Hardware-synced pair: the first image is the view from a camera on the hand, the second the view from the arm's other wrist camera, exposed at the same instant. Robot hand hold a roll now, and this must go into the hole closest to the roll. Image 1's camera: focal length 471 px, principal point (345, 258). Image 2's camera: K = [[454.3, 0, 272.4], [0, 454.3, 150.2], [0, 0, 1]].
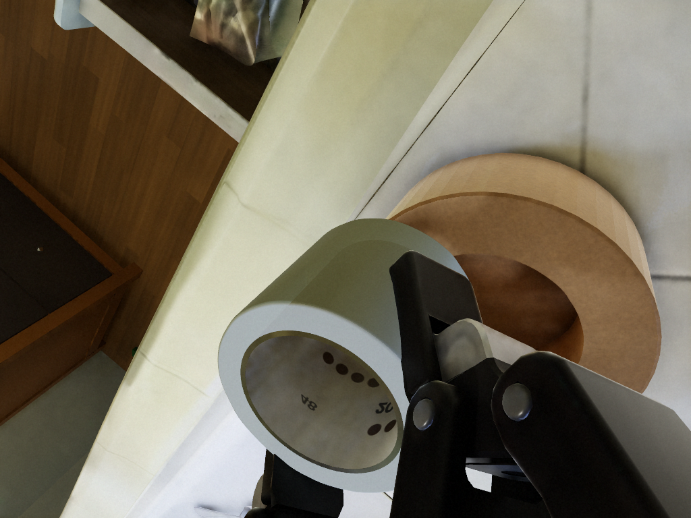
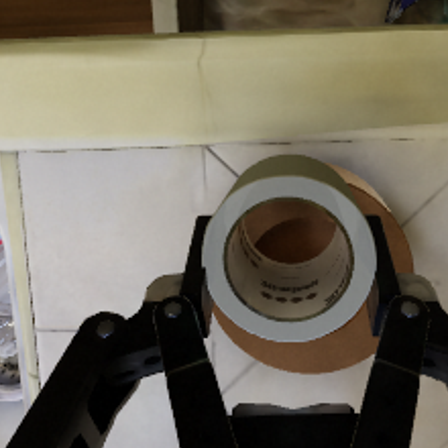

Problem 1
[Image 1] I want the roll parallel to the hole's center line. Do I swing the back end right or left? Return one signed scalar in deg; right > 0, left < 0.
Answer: 0.4

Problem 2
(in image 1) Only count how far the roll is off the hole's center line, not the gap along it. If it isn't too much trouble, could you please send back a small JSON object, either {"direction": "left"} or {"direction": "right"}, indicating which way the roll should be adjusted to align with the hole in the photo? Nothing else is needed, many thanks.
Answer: {"direction": "right"}

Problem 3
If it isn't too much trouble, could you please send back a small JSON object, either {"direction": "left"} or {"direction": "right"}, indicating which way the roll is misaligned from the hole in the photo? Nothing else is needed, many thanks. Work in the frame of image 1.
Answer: {"direction": "left"}

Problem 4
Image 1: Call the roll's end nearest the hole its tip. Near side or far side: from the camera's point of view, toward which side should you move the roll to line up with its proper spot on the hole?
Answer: Far side
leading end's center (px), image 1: (385, 301)
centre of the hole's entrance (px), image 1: (483, 333)
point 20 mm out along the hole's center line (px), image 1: (471, 373)
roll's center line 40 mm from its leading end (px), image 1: (330, 385)
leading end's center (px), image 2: (290, 219)
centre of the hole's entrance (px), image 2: (307, 278)
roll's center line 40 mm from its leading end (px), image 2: (288, 252)
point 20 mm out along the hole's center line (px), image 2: (308, 298)
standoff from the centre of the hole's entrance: 12.0 mm
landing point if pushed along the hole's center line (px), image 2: (291, 212)
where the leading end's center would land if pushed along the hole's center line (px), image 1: (397, 282)

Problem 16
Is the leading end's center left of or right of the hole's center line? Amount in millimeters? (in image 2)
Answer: left, 8.3 mm

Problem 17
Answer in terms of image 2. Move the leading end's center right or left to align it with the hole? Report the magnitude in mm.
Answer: right, 8.3 mm
